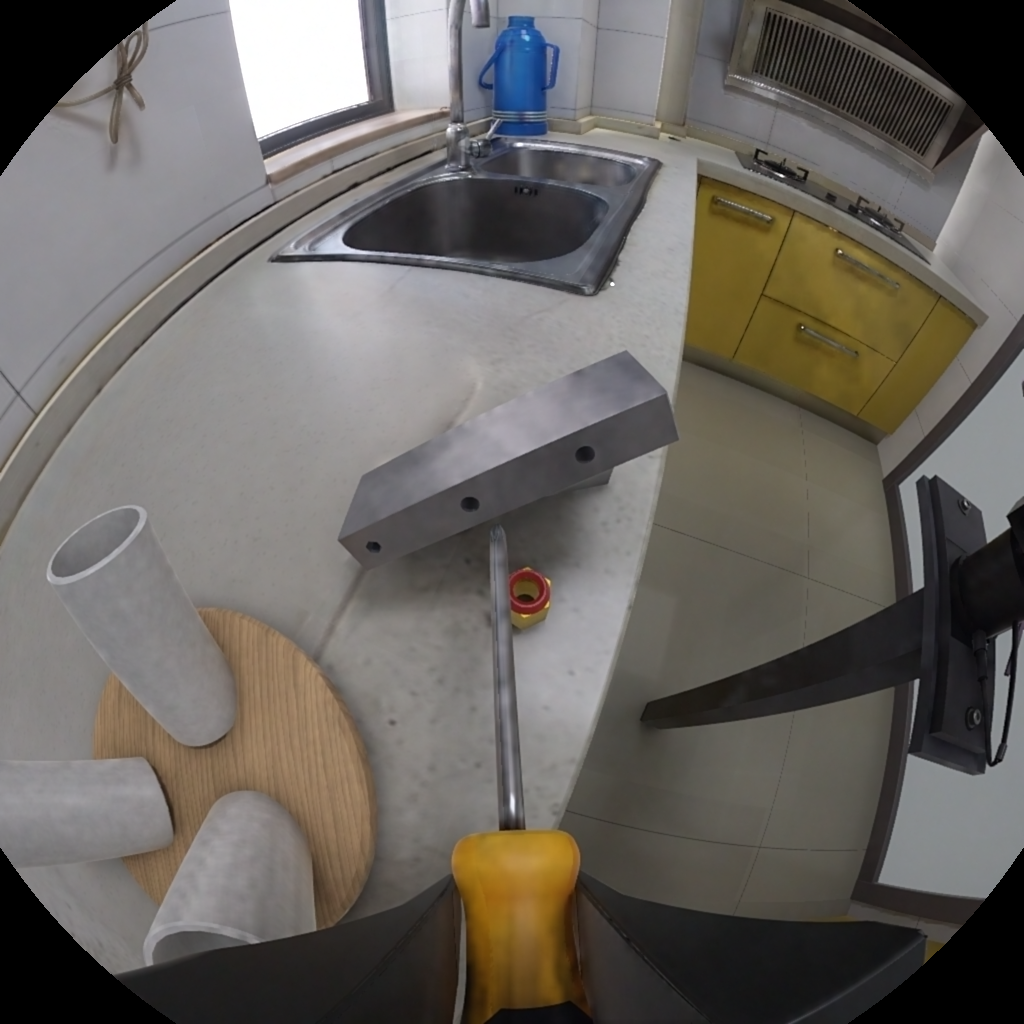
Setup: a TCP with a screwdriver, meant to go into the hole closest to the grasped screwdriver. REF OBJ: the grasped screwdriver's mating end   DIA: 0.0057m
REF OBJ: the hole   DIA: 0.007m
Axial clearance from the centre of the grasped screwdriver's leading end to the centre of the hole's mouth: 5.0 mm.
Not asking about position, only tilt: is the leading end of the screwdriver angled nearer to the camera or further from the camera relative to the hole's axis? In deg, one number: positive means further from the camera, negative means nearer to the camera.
-0.4
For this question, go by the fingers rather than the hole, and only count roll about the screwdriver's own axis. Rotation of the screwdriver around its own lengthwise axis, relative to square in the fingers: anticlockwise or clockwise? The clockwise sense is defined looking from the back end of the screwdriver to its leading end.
Anticlockwise
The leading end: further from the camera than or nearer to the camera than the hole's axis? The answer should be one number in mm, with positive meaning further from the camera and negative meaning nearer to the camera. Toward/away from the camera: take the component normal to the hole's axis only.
4.8
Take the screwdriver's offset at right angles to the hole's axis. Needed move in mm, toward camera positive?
4.8 mm
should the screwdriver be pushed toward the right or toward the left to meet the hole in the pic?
toward the left
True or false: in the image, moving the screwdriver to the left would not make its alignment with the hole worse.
True
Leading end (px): [497, 523]
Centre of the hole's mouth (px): [470, 504]
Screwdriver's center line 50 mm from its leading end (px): [502, 641]
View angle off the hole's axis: 37.4°
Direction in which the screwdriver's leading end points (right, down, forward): [-0.05, -0.63, 0.78]
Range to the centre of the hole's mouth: 15.2 cm
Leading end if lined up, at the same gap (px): [469, 513]
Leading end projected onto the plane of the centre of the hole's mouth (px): [496, 514]
